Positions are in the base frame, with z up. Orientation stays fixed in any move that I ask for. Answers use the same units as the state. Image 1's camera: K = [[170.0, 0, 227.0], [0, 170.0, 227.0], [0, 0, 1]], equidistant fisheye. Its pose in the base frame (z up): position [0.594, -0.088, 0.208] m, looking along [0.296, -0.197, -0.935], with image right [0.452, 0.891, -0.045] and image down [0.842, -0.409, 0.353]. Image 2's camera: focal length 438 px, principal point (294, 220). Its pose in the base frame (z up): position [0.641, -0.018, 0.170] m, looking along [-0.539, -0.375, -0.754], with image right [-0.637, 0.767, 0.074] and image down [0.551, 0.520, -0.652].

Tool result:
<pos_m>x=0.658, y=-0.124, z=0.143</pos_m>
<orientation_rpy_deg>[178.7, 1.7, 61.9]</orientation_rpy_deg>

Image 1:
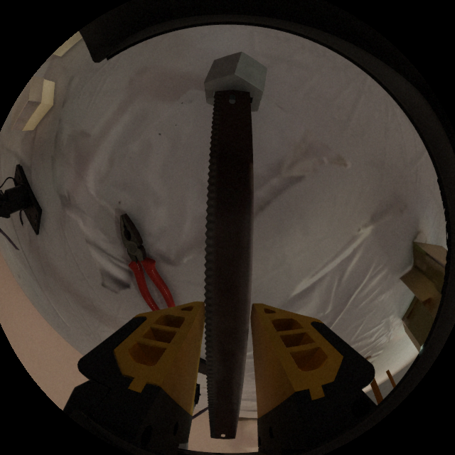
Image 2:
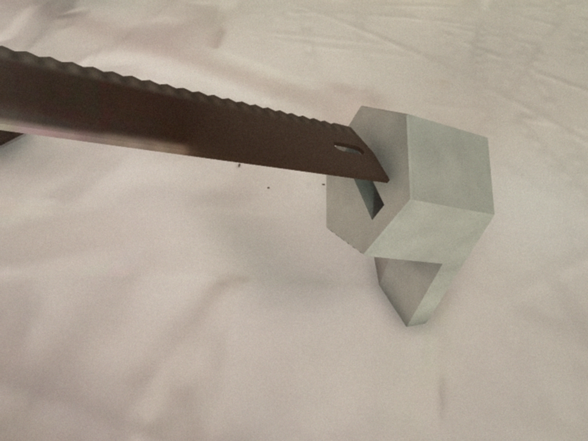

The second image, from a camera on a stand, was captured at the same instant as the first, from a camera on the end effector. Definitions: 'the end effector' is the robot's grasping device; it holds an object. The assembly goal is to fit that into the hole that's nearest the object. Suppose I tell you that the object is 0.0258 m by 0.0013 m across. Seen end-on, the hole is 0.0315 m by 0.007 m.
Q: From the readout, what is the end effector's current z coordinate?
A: 0.143 m
